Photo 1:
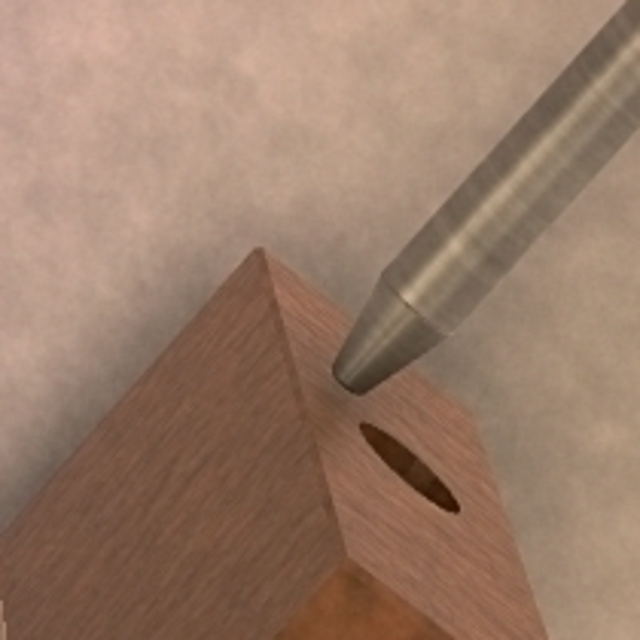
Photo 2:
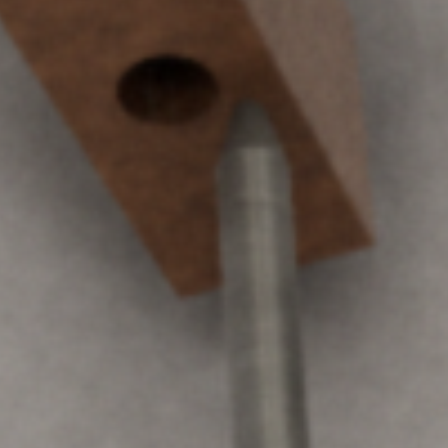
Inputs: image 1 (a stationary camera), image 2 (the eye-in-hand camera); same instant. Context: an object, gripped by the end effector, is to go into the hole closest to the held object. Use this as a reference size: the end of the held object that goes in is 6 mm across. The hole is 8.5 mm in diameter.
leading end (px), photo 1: (344, 383)
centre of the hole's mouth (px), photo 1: (409, 467)
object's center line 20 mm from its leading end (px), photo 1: (553, 152)
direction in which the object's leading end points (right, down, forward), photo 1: [-0.67, 0.73, 0.17]
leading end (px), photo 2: (248, 108)
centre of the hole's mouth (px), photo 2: (167, 90)
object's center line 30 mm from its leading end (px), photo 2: (267, 392)
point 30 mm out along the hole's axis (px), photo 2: (184, 379)
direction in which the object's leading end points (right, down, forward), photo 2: [-0.08, -0.85, 0.52]
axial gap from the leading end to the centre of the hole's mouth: 0.9 mm
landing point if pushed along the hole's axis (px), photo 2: (247, 100)
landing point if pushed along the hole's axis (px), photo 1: (335, 394)

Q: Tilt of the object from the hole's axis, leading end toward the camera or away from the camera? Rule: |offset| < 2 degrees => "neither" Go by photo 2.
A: neither

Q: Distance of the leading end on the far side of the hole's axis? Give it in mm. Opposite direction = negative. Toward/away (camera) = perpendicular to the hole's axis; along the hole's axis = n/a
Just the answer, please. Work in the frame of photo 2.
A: 1.7

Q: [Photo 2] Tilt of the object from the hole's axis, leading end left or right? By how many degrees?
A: right, 0.3 degrees
